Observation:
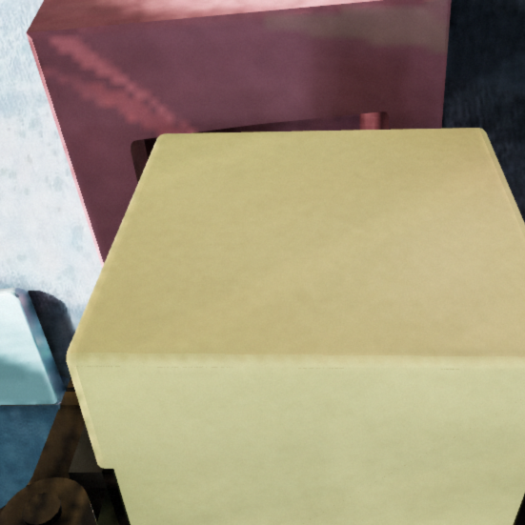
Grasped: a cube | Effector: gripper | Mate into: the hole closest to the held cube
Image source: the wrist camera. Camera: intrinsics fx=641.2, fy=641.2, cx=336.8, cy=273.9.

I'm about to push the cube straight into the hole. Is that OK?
No. Swing the cube's rear end 9° to the right, pivoting on its leading end. Turn it 3° anticlockwise, as seen from its rear end. Move the cube 10.9 mm to the left and 14.7 mm further from the camera. Then guide it straight in.
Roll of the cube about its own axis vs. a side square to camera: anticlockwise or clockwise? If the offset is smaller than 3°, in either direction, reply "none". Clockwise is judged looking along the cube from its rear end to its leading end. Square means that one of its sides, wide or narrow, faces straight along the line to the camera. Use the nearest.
none
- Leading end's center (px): (318, 261)
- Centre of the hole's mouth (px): (271, 235)
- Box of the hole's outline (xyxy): [120, 108, 389, 341]
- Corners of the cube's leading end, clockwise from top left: (147, 127), (485, 126), (445, 359), (190, 364)
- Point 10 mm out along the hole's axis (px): (275, 254)
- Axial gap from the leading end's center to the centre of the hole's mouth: 37.7 mm
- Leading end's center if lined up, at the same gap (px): (289, 313)
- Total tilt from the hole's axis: 10°
